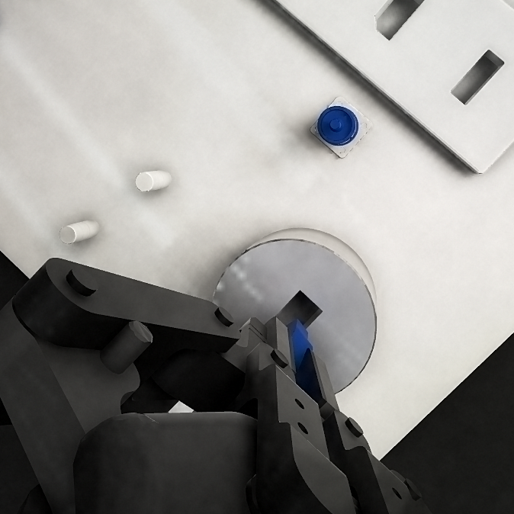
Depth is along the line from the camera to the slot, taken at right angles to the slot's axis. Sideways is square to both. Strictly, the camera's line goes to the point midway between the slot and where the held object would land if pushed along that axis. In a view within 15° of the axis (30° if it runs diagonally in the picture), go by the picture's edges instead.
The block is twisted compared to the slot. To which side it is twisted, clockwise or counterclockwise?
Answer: Clockwise

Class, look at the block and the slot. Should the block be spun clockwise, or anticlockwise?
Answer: anticlockwise

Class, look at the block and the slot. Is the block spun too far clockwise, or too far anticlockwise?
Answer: clockwise

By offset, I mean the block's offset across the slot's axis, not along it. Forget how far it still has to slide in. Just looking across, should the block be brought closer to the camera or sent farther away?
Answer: closer

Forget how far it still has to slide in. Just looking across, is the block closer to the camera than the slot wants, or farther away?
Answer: farther away

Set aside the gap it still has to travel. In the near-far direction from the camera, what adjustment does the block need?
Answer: Move it nearer the camera.

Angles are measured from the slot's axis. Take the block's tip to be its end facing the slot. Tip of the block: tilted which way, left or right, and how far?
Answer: 7° to the left
